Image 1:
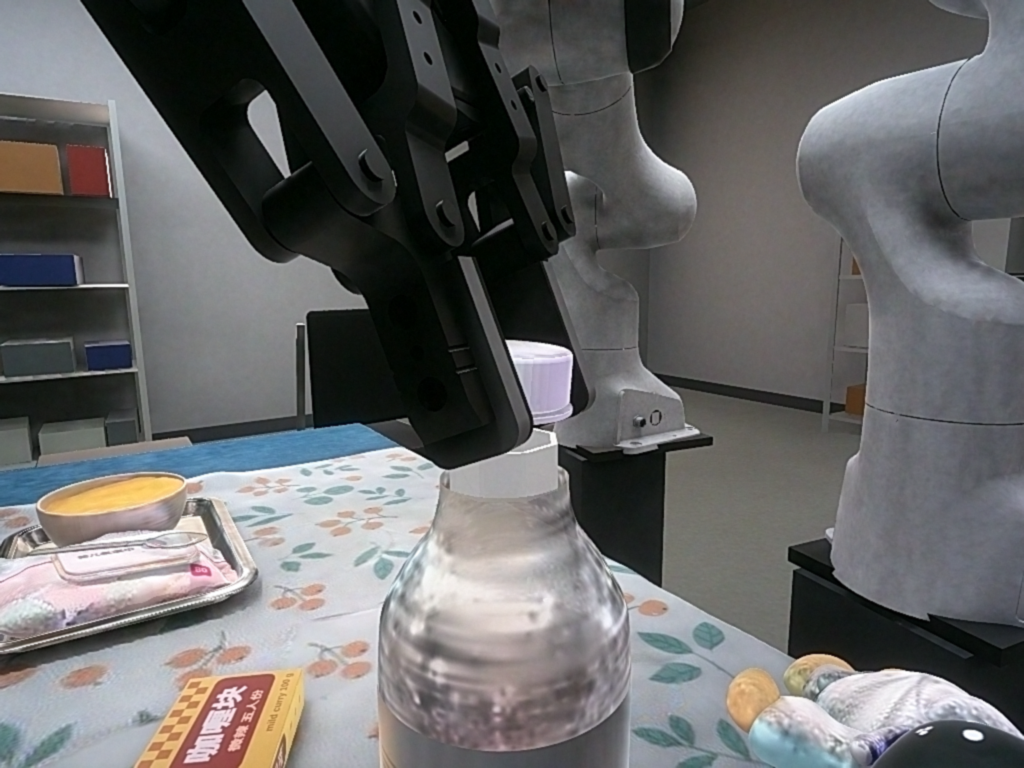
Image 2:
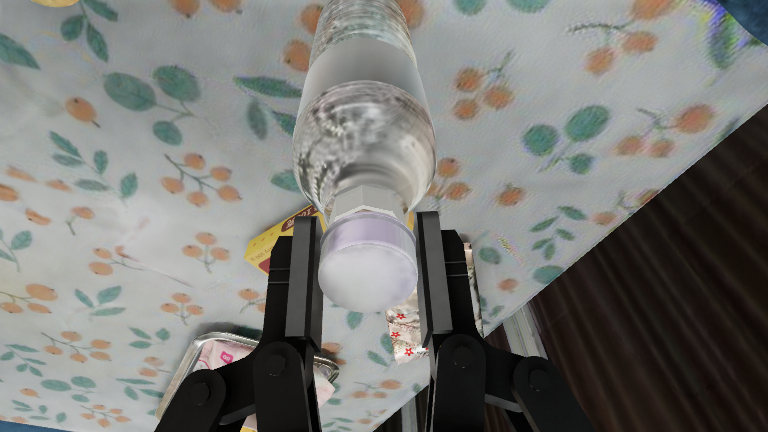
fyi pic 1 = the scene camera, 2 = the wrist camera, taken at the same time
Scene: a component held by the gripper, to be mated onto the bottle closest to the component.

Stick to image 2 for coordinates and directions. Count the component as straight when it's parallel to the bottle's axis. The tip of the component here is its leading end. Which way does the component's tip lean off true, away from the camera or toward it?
Away
